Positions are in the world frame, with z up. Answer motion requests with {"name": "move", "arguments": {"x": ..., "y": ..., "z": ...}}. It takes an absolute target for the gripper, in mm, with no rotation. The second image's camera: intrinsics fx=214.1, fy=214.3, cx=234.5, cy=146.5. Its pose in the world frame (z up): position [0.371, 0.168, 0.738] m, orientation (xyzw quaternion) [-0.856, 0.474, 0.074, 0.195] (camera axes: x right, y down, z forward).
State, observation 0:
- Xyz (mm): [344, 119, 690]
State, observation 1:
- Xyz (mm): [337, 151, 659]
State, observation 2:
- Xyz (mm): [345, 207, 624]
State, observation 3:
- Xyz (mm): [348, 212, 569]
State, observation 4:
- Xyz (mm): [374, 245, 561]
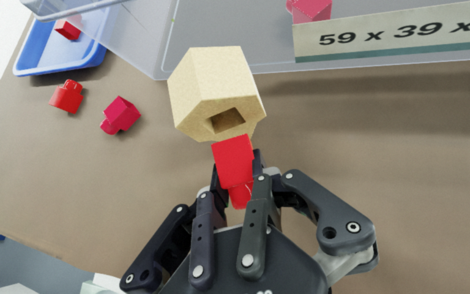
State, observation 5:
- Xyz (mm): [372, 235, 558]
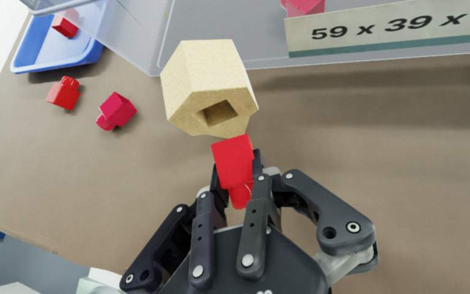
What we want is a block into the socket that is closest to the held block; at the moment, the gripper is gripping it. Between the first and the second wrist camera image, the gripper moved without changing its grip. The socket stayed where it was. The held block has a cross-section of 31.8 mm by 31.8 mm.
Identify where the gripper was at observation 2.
[345, 207, 624]

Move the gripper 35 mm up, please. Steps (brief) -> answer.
Now at [372, 235, 558]
Move by [0, 0, 35]
x: 372 + 0 = 372
y: 235 + 0 = 235
z: 558 + 35 = 593
So: {"name": "move", "arguments": {"x": 372, "y": 235, "z": 593}}
